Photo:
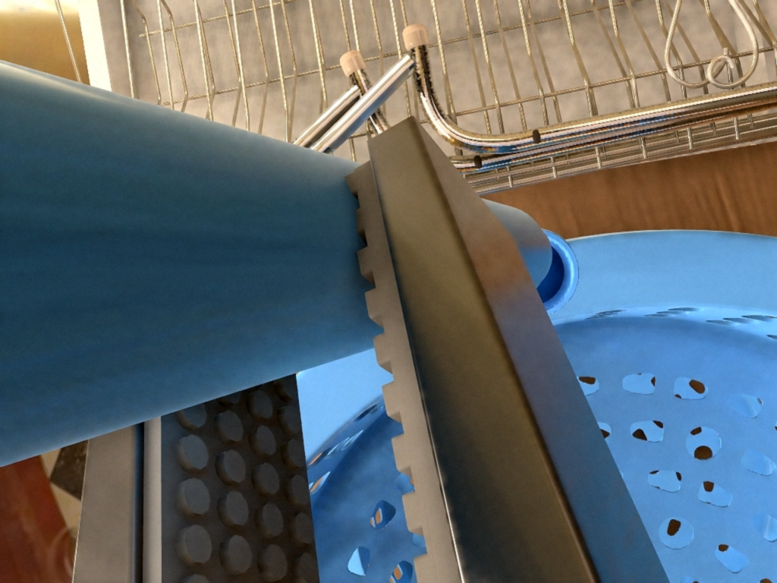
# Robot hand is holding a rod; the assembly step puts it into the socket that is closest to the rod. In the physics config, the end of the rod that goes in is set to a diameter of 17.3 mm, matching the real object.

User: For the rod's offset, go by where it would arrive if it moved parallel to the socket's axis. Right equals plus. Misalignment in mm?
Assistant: -4.9 mm
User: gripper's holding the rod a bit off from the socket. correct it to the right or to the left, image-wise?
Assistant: to the right
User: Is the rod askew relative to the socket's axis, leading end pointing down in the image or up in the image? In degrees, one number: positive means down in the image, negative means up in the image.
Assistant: -0.8
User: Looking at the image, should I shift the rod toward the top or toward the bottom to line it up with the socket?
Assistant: Shift it toward the bottom of the image.
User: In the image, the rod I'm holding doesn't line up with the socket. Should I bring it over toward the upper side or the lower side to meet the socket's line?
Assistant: lower
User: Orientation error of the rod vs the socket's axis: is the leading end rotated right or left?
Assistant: right
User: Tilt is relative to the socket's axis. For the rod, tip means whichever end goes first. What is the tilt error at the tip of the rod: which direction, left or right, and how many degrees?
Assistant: Right, 12.4°
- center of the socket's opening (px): [533, 273]
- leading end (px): [515, 255]
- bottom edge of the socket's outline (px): [533, 311]
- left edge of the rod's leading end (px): [479, 255]
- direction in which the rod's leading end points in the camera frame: [0.36, -0.05, 0.93]
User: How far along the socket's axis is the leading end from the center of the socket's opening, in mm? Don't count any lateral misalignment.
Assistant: Hard to tell from nearly end-on: roughly 0 to 21 mm. A side view would help.
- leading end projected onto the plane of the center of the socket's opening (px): [514, 256]
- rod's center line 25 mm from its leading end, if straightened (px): [517, 253]
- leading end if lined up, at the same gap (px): [536, 274]
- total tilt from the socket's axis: 12.4°
